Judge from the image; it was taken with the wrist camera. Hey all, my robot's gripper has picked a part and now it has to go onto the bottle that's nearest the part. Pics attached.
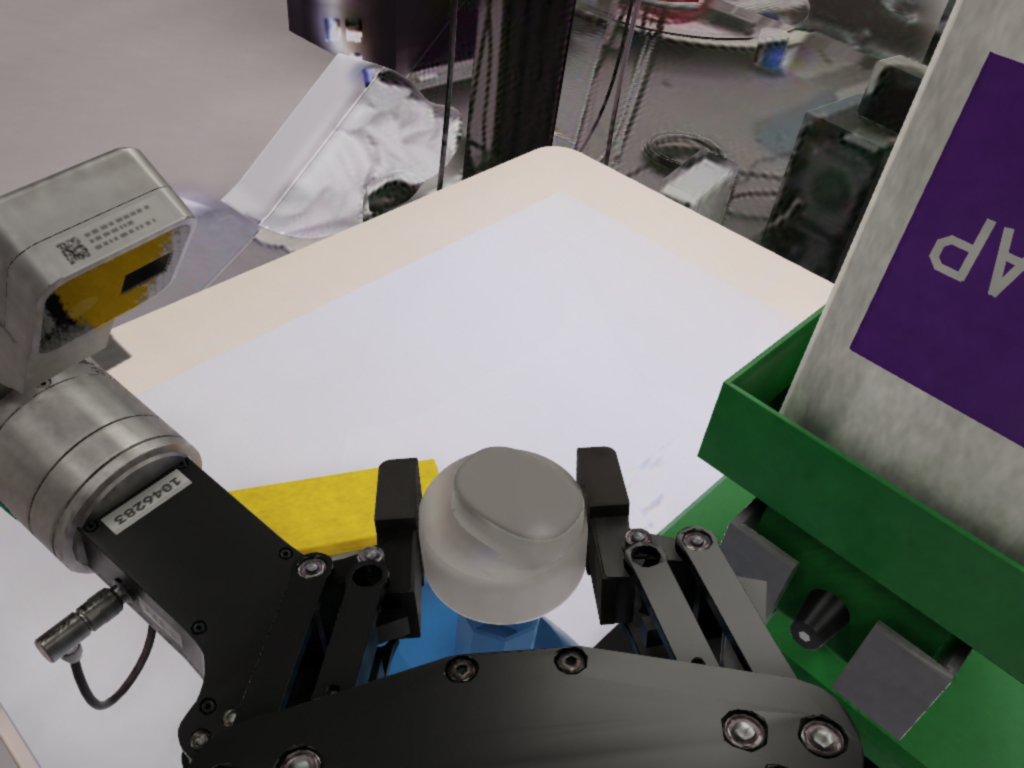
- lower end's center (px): [504, 552]
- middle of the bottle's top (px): [501, 603]
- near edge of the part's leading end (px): [493, 625]
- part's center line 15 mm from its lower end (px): [502, 507]
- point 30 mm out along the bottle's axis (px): [515, 516]
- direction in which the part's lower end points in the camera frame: [0.02, 0.72, 0.69]
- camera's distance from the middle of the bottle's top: 19.0 cm
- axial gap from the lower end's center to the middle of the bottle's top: 0.0161 m
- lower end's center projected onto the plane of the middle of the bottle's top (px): [497, 597]
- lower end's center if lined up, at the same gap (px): [508, 559]
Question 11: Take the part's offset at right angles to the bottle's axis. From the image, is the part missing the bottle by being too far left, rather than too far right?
Yes
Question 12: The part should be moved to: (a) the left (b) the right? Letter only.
b
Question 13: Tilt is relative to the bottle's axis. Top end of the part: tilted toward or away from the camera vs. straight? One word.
toward
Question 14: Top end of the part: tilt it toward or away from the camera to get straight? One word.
away
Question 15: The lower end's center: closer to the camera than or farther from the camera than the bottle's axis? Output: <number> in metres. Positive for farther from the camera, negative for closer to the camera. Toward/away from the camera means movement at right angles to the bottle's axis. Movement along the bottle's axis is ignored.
+0.0015
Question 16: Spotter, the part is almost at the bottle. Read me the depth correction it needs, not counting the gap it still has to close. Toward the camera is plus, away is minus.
+1.5 mm
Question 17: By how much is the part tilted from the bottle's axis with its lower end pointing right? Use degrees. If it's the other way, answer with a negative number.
+6.4
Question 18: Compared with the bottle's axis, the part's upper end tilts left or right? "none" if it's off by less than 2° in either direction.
left
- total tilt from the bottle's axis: 6.8°
